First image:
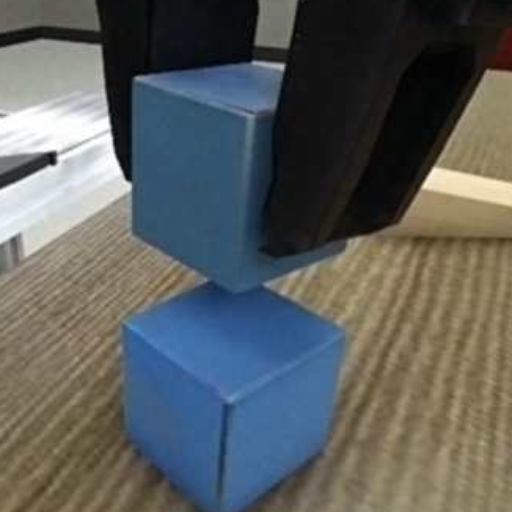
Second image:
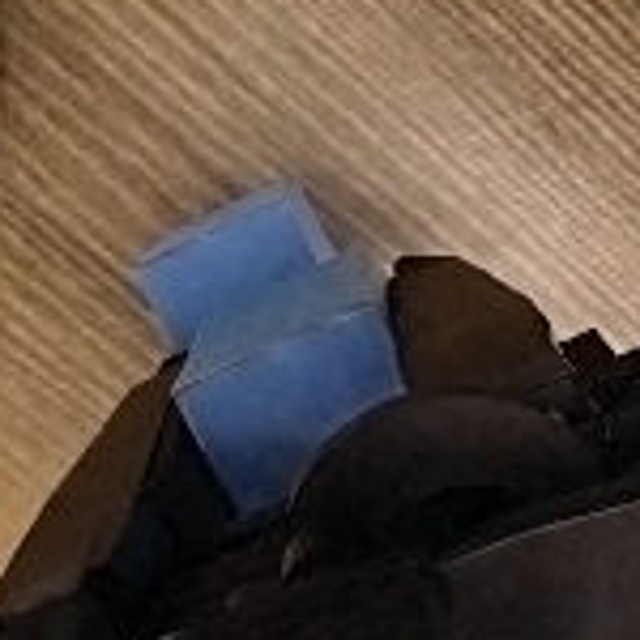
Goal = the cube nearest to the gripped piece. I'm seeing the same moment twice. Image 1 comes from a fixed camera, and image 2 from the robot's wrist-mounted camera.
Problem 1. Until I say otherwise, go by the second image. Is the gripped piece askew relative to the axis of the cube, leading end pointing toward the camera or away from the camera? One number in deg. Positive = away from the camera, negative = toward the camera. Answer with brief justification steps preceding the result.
If it were straight, the gripped piece would be seen about 20° from end-on
It's seen about 22° from end-on
Its tail end leans 22 - 20 = 2° away from the camera, so its leading end points toward the camera
=> -2

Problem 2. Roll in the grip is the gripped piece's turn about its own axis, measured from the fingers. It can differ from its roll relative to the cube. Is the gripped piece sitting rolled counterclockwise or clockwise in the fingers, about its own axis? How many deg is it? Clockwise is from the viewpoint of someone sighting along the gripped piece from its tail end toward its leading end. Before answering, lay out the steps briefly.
Across its leading end, its midline runs from (242, 394) to (408, 319)
Square in the fingers, that would run from (242, 393) to (408, 320)
So it's rolled about 0°
=> 0°

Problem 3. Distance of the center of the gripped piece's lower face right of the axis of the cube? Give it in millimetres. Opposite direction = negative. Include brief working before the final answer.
Leading end at (324, 357), cube at (249, 311)
Gap along the axis ≈ 9.3 mm
Pushed straight on, it lands at (326, 338)
Its miss has a component of 81.3 px right
Scale that way ≈ 5.87 px/mm
Offset = 81.3 / 5.87 = 13.9 mm
=> 13.9

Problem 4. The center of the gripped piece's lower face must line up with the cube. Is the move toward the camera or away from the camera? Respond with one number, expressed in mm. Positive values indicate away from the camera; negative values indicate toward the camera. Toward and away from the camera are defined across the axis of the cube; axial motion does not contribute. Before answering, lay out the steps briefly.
The second image: leading end at (324, 357), cube at (249, 311)
The first image: leading end at (237, 243), cube at (231, 323)
Let g be the gap along the axis, d the offset away from the second image's camera, and s the offset to the right in the second image
s ≈ 13.9 mm
In the second image it looks 2.6 mm out along the axis: 0.31 g + 0.94 d - 0.14 s = 2.6
In the first image it looks 15.5 mm out along the axis: 0.83 g + 0.08 d + 0.55 s = 15.5
Solving: g = 9.3 mm, d = 1.8 mm
=> -1.8
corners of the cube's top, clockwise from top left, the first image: (114, 318), (233, 267), (352, 329), (229, 403)
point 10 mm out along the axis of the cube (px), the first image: (235, 275)
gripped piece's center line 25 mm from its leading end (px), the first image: (250, 110)
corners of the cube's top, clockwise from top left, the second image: (127, 269), (285, 193), (366, 352), (215, 421)
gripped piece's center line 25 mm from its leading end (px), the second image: (320, 426)
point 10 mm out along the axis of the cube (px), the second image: (242, 330)
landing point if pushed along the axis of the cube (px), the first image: (233, 284)

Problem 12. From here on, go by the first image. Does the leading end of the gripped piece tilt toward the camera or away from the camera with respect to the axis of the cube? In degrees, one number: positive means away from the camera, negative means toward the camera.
-1

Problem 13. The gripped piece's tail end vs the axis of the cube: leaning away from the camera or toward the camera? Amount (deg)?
away, 1°
